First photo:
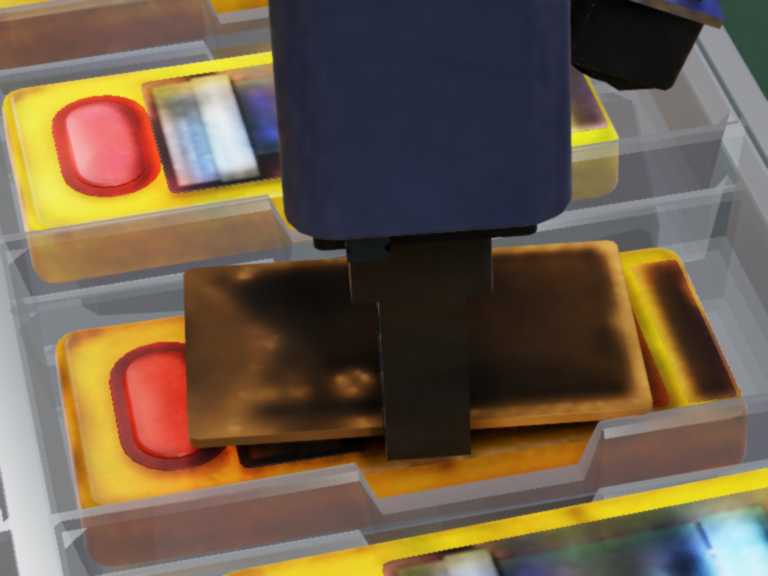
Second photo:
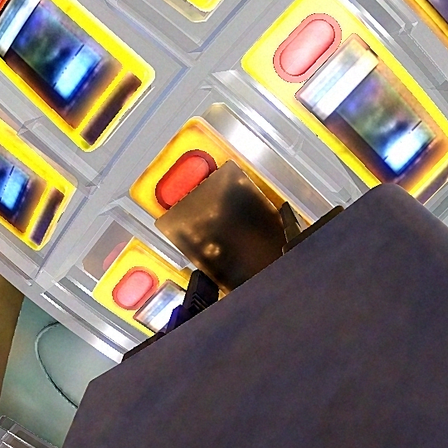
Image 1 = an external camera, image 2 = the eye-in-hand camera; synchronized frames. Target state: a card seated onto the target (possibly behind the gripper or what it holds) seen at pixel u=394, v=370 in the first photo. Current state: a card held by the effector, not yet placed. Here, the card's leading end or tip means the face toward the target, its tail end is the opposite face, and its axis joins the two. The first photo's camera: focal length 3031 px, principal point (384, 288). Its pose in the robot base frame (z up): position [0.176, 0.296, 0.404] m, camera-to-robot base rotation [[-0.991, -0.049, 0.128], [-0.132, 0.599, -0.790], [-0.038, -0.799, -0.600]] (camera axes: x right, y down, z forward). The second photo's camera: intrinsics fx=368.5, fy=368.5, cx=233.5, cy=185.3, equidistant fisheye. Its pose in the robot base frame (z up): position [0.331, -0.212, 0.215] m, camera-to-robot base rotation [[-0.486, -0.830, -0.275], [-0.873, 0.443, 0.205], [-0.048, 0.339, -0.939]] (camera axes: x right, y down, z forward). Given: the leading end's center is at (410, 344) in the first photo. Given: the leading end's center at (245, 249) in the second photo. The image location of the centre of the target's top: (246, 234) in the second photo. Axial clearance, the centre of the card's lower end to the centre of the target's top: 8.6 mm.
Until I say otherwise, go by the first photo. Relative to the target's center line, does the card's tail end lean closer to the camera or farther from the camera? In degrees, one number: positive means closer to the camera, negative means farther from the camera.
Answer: -1
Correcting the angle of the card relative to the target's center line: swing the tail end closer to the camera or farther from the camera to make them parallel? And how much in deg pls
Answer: Closer, 1°
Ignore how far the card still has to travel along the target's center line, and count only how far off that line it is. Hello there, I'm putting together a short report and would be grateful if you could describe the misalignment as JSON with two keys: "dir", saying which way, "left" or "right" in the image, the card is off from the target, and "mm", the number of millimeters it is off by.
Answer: {"dir": "right", "mm": 3.4}
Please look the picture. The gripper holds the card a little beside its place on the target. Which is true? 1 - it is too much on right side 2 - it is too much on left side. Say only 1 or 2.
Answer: 1
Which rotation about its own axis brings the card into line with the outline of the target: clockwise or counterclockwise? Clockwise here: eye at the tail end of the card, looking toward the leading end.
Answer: Counterclockwise
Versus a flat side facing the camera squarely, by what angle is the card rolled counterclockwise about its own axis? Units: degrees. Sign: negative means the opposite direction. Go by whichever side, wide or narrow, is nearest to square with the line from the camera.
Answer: 3
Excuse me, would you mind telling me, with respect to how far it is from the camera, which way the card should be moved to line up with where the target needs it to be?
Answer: Farther from the camera
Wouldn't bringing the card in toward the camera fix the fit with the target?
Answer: No
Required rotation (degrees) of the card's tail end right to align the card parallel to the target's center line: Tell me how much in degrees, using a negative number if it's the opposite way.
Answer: 0
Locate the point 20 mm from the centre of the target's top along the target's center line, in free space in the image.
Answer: (390, 288)
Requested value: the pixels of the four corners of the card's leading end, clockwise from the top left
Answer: (183, 276), (616, 247), (654, 416), (188, 448)
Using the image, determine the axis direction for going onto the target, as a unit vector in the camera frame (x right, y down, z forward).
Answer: [0.04, 0.80, 0.60]
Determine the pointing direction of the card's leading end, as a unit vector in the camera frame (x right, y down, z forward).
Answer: [0.03, 0.81, 0.59]
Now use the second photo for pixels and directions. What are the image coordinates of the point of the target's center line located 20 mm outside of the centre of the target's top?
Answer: (246, 252)
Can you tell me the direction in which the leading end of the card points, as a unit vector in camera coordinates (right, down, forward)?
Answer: [0.03, -0.34, 0.94]
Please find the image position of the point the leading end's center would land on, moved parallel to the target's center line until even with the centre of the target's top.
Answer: (246, 241)
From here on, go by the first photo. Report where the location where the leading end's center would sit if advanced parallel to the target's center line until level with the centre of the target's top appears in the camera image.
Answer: (412, 378)
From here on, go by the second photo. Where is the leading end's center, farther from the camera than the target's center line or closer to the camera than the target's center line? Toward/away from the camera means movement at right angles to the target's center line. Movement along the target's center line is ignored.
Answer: Farther
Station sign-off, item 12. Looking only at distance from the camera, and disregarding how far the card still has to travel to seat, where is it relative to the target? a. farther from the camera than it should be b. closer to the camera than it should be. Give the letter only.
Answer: a
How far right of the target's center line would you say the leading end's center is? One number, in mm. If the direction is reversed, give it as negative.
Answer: -0.2
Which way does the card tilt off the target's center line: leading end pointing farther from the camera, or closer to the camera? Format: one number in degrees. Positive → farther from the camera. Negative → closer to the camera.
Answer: 0
